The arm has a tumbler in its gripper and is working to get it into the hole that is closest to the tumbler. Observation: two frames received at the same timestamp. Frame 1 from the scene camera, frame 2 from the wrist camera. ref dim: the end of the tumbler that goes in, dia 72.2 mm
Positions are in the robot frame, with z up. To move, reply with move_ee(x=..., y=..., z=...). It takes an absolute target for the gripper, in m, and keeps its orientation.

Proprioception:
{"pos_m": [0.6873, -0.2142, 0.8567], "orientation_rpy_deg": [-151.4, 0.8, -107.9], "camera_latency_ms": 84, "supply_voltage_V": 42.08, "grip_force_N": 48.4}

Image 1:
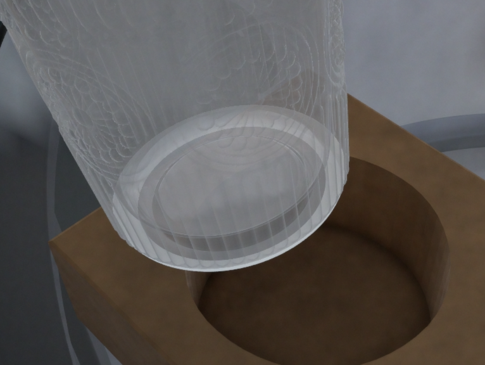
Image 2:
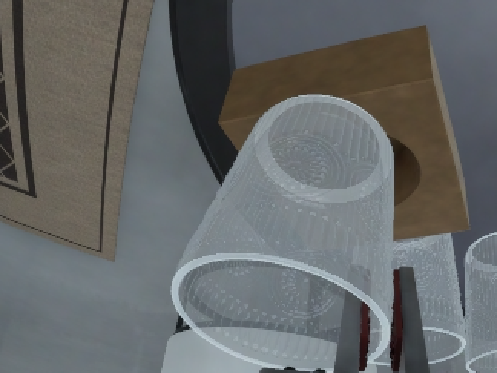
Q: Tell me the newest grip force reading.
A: 48.4 N
